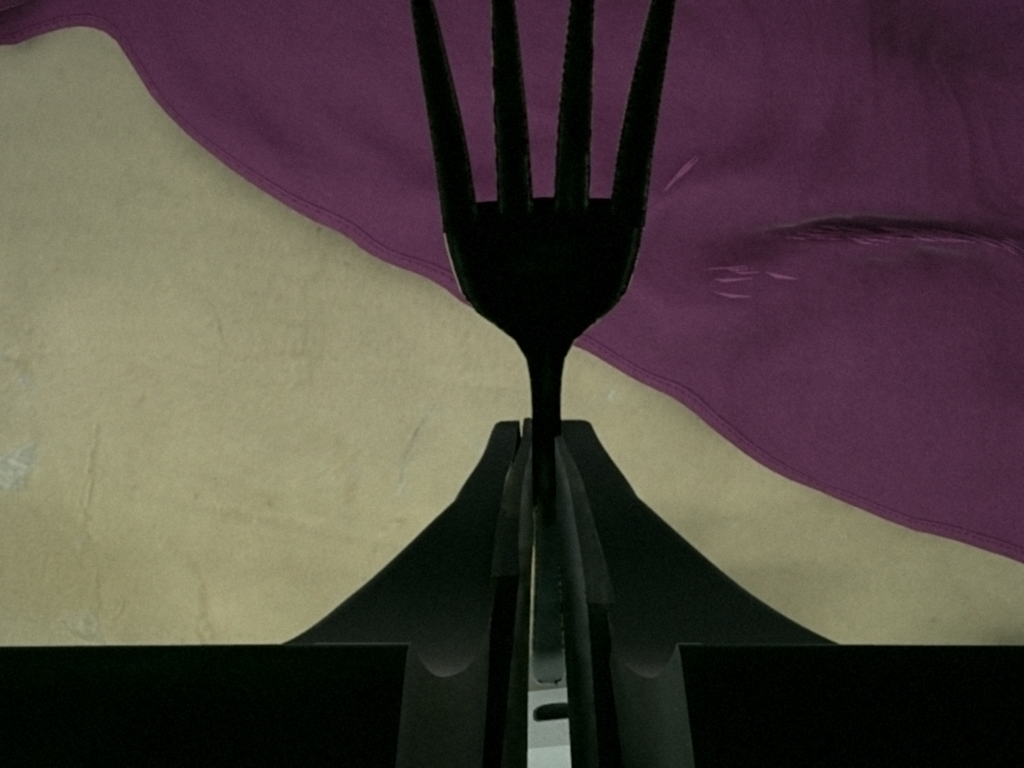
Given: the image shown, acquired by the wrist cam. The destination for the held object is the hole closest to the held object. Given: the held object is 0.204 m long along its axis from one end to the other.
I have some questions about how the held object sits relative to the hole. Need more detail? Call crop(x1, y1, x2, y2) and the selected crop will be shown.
crop(480, 618, 630, 768)
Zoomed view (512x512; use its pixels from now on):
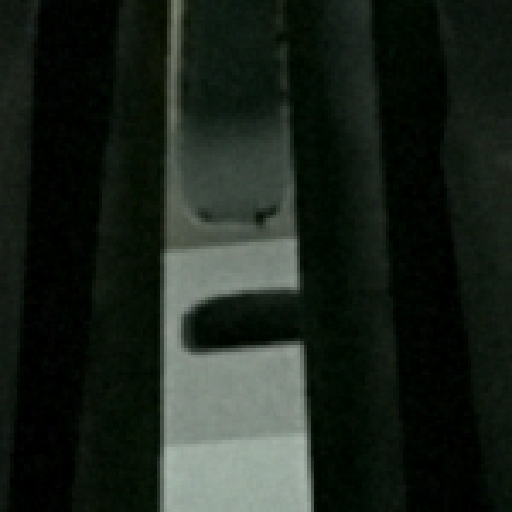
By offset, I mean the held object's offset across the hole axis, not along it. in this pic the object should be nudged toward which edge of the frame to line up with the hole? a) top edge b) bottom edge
b
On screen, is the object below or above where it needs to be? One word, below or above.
above
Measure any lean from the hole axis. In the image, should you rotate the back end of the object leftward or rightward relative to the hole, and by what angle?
Leftward, 17°
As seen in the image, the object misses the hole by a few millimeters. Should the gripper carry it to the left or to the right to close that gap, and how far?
To the left, 3.0 mm
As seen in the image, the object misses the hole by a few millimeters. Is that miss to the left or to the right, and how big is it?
To the right, 3.0 mm
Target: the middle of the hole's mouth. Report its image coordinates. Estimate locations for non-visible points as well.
[251, 319]
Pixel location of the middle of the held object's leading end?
[234, 221]
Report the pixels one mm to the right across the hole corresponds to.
12.1
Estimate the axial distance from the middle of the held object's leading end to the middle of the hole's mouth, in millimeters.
13.8 mm
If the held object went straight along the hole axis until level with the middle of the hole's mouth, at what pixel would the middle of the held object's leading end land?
[285, 274]
